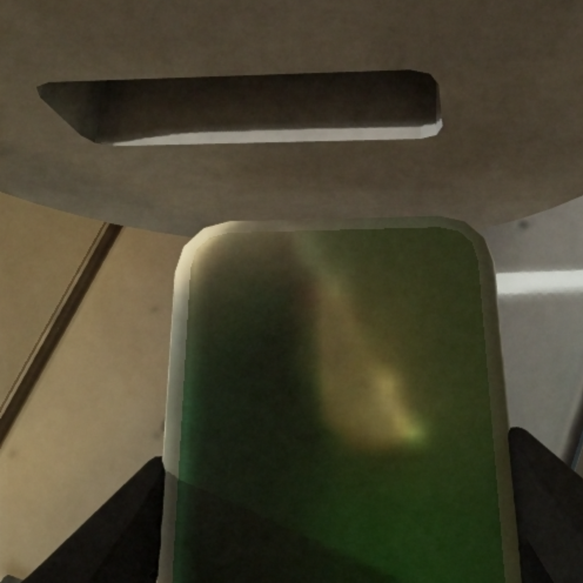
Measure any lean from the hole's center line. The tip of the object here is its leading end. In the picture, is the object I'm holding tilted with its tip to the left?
Yes

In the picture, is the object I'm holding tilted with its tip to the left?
Yes

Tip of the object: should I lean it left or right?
Right.

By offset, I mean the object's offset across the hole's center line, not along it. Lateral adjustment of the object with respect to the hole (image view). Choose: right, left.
Left

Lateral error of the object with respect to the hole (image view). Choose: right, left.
Right

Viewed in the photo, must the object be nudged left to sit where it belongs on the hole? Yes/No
Yes

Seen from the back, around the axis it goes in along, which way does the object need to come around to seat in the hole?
Counterclockwise

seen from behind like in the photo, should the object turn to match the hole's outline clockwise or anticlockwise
anticlockwise

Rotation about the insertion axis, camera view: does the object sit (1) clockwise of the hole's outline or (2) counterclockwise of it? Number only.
1

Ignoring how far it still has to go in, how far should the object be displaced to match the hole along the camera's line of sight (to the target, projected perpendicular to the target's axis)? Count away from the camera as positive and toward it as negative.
-23.8 mm

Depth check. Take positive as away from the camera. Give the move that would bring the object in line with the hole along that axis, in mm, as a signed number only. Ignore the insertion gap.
-23.8
